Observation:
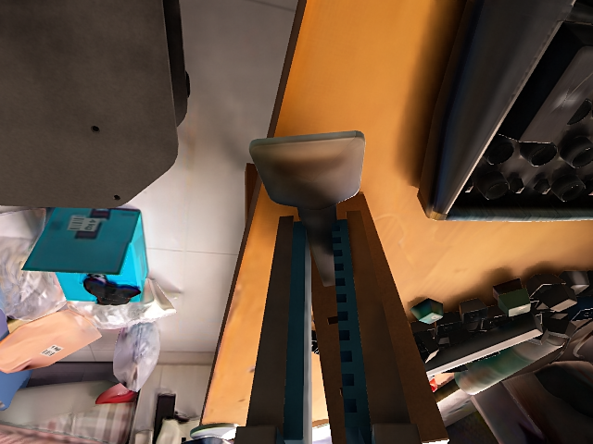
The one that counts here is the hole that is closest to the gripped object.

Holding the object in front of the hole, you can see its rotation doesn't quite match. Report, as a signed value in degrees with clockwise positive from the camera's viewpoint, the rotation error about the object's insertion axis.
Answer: +7 degrees
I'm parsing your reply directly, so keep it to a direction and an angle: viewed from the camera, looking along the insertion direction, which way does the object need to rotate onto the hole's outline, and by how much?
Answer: counterclockwise 7°
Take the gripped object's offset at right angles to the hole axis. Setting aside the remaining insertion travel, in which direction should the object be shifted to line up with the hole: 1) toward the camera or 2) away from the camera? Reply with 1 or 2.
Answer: 1
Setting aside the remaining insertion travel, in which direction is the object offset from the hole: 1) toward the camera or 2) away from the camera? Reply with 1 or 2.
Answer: 2
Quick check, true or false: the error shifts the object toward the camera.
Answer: False
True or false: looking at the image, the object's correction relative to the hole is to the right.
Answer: True
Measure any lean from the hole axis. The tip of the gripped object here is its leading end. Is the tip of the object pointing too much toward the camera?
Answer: No
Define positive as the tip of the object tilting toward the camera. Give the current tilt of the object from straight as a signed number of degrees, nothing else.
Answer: -4
